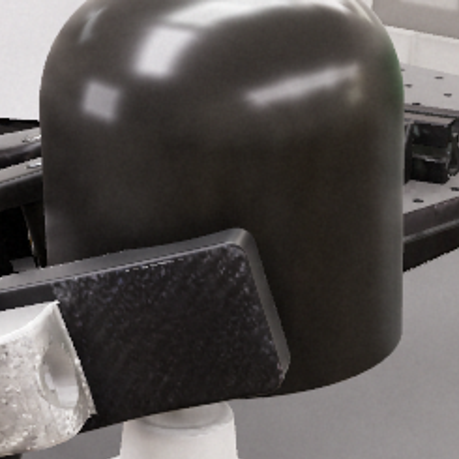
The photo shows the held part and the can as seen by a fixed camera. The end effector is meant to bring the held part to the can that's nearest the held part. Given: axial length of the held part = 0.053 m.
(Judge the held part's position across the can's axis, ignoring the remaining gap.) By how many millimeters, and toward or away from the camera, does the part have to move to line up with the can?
2.4 mm toward the camera.

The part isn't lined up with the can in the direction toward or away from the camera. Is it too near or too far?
Too far

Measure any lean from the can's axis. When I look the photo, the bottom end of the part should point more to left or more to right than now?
left

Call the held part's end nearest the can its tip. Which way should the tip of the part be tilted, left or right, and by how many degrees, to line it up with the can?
Left, 3 degrees

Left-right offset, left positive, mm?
-6.7 mm

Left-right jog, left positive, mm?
6.7 mm
